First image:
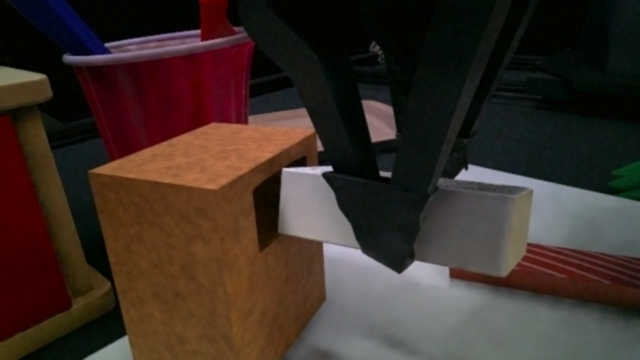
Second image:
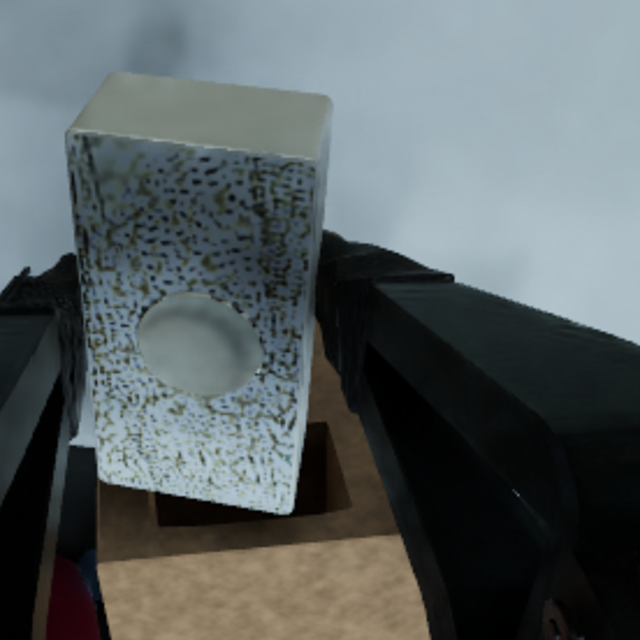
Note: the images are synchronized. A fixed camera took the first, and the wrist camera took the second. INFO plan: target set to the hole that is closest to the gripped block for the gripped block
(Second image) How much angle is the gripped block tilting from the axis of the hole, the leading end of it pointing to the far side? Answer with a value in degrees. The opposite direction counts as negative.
1

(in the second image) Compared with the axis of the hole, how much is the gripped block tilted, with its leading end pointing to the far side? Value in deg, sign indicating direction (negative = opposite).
1

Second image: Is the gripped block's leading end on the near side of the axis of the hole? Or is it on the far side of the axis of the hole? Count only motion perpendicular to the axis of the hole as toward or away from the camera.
Far side

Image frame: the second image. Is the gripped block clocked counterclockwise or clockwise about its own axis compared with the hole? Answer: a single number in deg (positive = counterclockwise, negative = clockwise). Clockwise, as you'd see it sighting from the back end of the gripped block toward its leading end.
-17

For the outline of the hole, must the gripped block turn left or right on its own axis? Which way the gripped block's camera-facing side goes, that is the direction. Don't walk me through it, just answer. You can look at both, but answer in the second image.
Right

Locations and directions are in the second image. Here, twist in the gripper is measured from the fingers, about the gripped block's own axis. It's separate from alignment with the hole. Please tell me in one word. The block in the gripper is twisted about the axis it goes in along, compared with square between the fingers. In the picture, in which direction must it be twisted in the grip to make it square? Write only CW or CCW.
CCW

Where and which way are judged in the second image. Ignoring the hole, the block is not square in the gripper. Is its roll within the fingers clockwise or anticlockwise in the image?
Clockwise

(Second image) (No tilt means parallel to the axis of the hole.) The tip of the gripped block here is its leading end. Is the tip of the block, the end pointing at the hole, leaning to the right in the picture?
No
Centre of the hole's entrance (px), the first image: [284, 199]
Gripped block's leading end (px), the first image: [305, 196]
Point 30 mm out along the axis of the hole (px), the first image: [365, 211]
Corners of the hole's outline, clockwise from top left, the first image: [252, 188], [306, 152], [310, 209], [259, 254]
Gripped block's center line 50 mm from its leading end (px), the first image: [444, 217]
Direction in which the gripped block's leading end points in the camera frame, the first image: [-0.87, -0.11, 0.47]
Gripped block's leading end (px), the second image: [204, 456]
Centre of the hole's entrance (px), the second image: [243, 473]
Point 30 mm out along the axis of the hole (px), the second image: [236, 353]
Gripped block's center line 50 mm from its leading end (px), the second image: [203, 237]
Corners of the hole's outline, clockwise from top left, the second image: [145, 439], [326, 421], [354, 511], [150, 531]
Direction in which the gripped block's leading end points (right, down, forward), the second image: [0.05, 0.82, 0.56]
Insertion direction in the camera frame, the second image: [0.11, 0.83, 0.55]
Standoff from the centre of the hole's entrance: 4.6 mm
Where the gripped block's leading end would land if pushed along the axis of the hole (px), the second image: [205, 472]
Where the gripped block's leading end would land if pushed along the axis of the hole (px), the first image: [294, 195]
